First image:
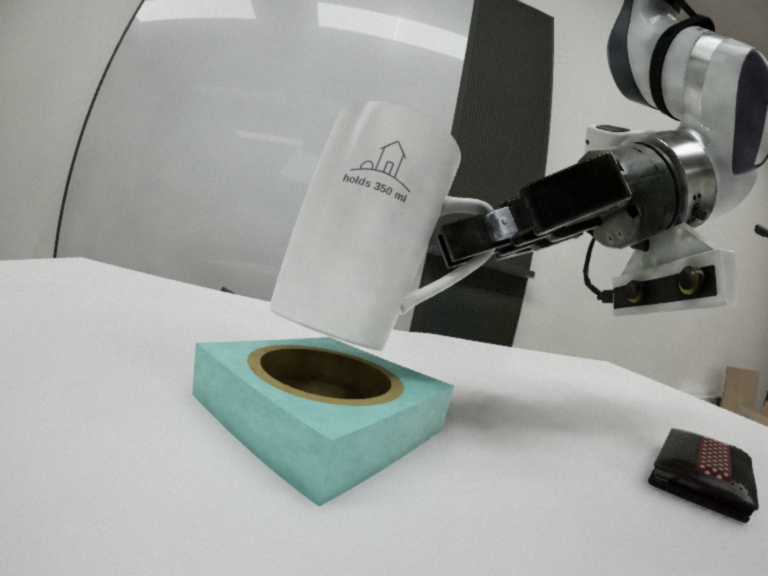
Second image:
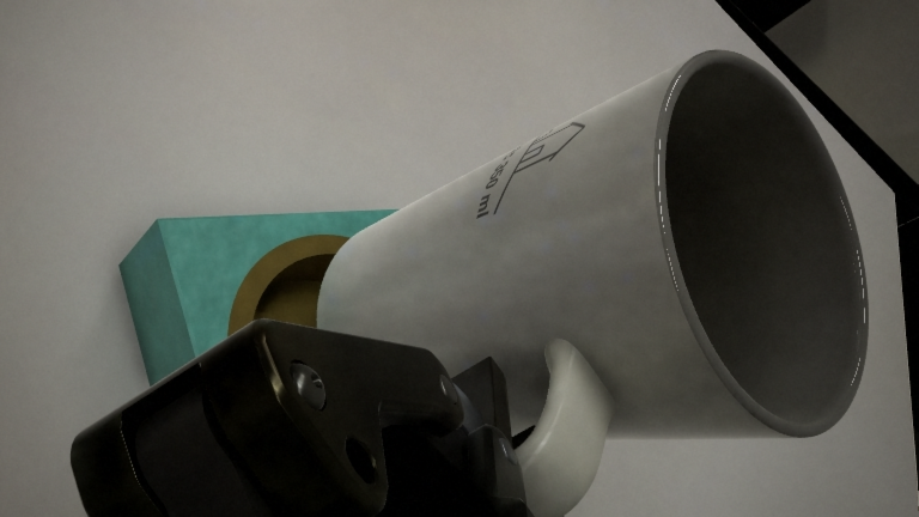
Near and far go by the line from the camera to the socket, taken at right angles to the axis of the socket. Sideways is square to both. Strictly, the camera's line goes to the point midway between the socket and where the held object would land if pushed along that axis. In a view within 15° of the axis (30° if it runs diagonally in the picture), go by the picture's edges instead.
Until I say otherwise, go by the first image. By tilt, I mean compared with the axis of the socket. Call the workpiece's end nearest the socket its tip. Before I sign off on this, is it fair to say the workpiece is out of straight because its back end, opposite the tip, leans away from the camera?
Yes
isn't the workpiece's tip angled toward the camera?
yes
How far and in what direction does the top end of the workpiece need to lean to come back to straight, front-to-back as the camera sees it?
9.1° toward the camera
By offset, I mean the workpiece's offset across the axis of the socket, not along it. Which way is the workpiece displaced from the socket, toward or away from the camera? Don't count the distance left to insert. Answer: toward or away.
away
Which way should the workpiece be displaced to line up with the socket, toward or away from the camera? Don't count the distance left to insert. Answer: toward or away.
toward
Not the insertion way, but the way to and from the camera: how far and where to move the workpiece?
2.7 mm closer to the camera
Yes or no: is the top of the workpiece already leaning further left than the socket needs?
no
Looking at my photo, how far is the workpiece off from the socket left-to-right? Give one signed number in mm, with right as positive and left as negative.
-4.6 mm
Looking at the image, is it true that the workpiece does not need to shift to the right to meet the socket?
No
